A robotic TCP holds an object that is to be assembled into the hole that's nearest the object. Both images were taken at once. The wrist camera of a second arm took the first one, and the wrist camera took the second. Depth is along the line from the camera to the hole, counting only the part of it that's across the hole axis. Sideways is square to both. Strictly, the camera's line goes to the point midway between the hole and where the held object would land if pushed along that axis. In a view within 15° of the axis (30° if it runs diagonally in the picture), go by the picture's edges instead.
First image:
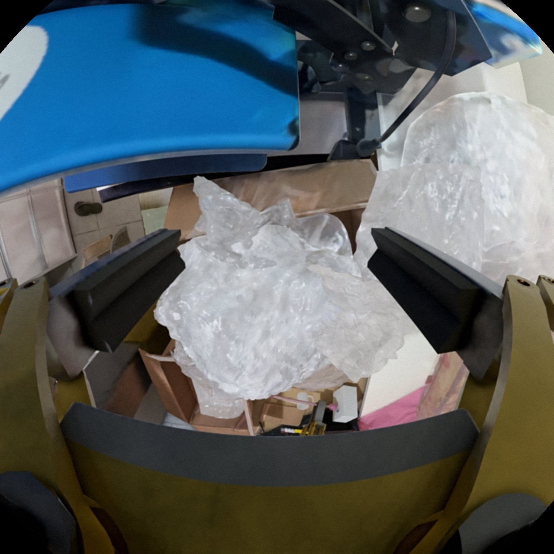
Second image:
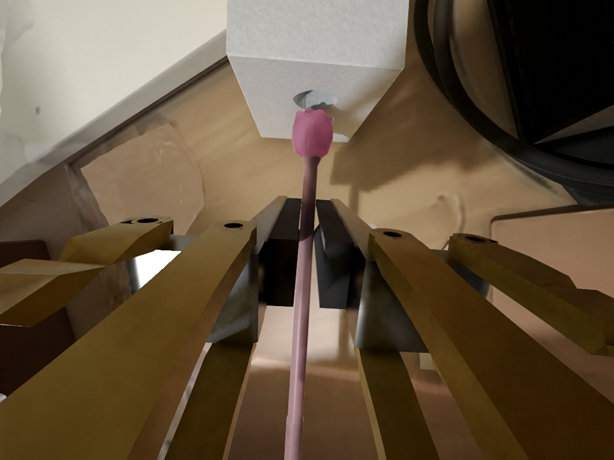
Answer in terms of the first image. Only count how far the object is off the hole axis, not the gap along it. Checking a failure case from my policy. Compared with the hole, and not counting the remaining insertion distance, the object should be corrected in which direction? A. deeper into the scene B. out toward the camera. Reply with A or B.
B

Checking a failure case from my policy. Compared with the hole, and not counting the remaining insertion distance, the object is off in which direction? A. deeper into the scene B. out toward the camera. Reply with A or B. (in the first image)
A

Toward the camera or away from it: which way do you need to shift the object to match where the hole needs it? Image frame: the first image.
Toward

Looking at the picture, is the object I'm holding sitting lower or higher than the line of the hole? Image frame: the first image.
higher

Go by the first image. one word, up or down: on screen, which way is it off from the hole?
up
